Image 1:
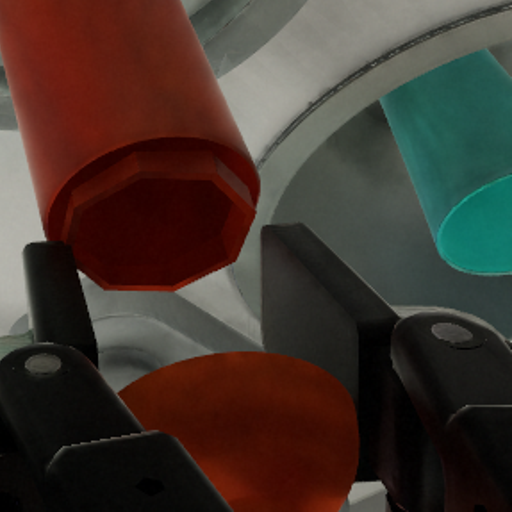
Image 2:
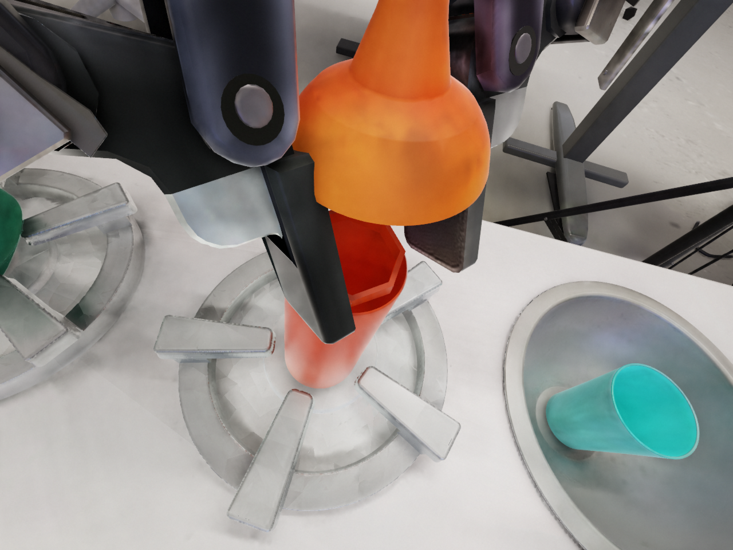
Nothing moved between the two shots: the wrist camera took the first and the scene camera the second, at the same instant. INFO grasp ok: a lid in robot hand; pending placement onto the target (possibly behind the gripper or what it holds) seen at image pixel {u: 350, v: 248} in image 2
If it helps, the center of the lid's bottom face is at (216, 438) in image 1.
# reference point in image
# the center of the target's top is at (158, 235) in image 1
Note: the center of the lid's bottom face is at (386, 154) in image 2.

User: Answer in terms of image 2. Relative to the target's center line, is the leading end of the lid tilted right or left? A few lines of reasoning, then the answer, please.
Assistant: Leading end at (386, 154)
20 mm back along its center line: (406, 14)
If it were straight, that would be at (419, 22)
The difference has a component of 14.1 px left
At about 8.12 px/mm, that's 14.1 / 8.12 = 1.7 mm
Its rear end leans asin(1.7 / 20) = 5° that way, so its leading end points right
So: right
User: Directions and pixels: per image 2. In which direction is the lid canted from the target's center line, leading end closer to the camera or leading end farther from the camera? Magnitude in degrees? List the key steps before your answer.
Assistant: Leading end at (386, 154)
20 mm back along its center line: (406, 14)
If it were straight, that would be at (419, 22)
The difference has a component of 5.5 px farther from the camera
At about 3.67 px/mm, that's 5.5 / 3.67 = 1.5 mm
Its rear end leans asin(1.5 / 20) = 4° that way, so its leading end points closer to the camera
So: 4° closer
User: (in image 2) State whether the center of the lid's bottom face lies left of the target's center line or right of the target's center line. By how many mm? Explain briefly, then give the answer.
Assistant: Leading end at (386, 154), target at (350, 248)
Gap along the axis ≈ 32.1 mm
Pushed straight on, it lands at (361, 253)
Its miss has a component of 11.5 px right
Scale that way ≈ 3.81 px/mm
Offset = 11.5 / 3.81 = 3.0 mm
So: 3.0 mm right
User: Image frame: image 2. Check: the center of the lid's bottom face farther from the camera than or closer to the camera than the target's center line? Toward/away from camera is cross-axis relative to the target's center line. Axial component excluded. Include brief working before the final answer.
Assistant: Image 2: leading end at (386, 154), target at (350, 248)
Image 1: leading end at (216, 438), target at (158, 235)
Let g be the gap along the axis, d the offset away from image 2's camera, and s the offset to the right in image 2
s ≈ 3.0 mm
In image 2 it looks 17.4 mm out along the axis: 0.56 g + 0.83 d - 0.03 s = 17.4
In image 1 it looks 26.9 mm out along the axis: 0.78 g - 0.35 d + 0.52 s = 26.9
Solving: g = 32.2 mm, d = -0.6 mm
So: closer
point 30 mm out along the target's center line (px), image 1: (202, 413)
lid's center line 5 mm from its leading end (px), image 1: (226, 472)
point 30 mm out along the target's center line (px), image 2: (368, 157)
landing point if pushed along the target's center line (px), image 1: (168, 245)
